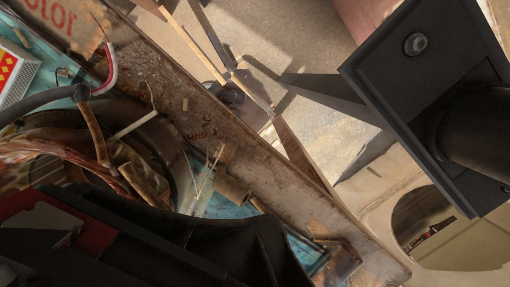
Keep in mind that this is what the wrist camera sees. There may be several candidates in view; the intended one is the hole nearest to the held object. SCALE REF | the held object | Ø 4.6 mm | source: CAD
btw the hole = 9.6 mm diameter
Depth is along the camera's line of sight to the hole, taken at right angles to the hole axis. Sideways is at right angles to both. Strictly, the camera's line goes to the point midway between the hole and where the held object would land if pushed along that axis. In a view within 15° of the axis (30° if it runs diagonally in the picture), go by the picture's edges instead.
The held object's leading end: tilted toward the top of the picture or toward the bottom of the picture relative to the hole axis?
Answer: up
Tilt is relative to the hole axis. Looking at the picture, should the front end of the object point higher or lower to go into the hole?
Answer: lower
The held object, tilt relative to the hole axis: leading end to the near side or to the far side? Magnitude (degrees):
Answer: Unclear from this view: somewhere between 23° to the near side and 21° to the far side. A closer look or another angle would help.
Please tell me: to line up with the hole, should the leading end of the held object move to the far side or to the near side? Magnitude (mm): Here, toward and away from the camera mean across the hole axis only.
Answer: Unclear from this view: probably between 5 mm to the far side and 19 mm to the far side. I'd look again from closer, or from another side.
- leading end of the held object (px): [252, 198]
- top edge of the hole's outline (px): [249, 192]
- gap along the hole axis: 7 mm
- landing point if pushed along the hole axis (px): [245, 194]
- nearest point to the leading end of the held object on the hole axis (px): [252, 202]
